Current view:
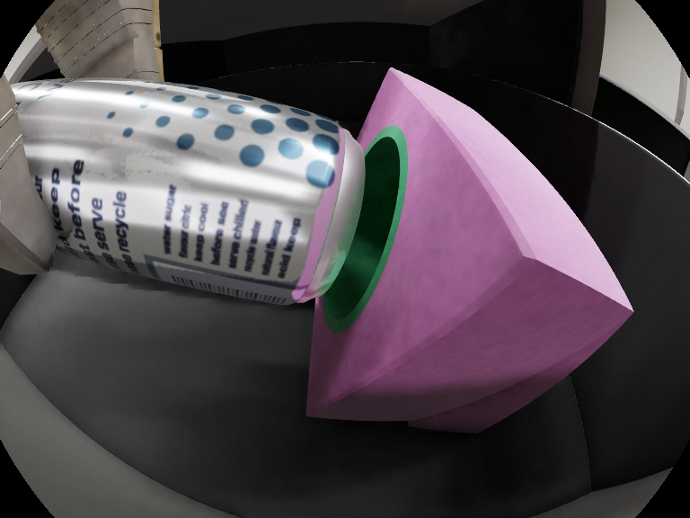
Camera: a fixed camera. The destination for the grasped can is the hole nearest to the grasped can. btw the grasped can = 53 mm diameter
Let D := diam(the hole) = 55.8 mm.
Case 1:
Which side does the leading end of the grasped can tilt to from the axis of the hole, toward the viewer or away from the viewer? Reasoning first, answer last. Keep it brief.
If it were straight, the grasped can would be seen about 81° from end-on
It's seen about 75° from end-on
Its tail end leans 81 - 75 = 6° toward the viewer, so its leading end points away from the viewer
Answer: Away
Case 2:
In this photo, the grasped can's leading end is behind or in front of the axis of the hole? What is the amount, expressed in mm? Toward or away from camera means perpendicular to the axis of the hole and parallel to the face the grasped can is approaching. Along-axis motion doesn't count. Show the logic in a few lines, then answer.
Leading end at (331, 218), hole at (354, 225)
Gap along the axis ≈ 7.4 mm
Pushed straight in, it lands at (355, 225)
Its miss has a component of 0.6 px toward the viewer
Scale that way ≈ 0.84 px/mm
Offset = 0.6 / 0.84 = 0.7 mm
Answer: In front, 0.7 mm
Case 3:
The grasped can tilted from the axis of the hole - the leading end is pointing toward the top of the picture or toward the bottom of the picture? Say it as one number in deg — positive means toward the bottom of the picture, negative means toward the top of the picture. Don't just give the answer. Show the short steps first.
Leading end at (331, 218)
50 mm back along its center line: (163, 179)
If it were straight, that would be at (171, 177)
The difference has a component of 4.0 px toward the bottom of the picture
At about 3.52 px/mm, that's 4.0 / 3.52 = 1.1 mm
Its tail end leans asin(1.1 / 50) = 1° that way, so its leading end points toward the top of the picture
Answer: -1
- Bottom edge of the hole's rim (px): (329, 312)
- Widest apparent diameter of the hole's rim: 190 px
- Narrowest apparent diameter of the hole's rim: 52 px
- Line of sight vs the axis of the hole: 76 degrees
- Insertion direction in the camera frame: [0.94, 0.24, 0.25]
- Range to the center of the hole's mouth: 8.0 cm
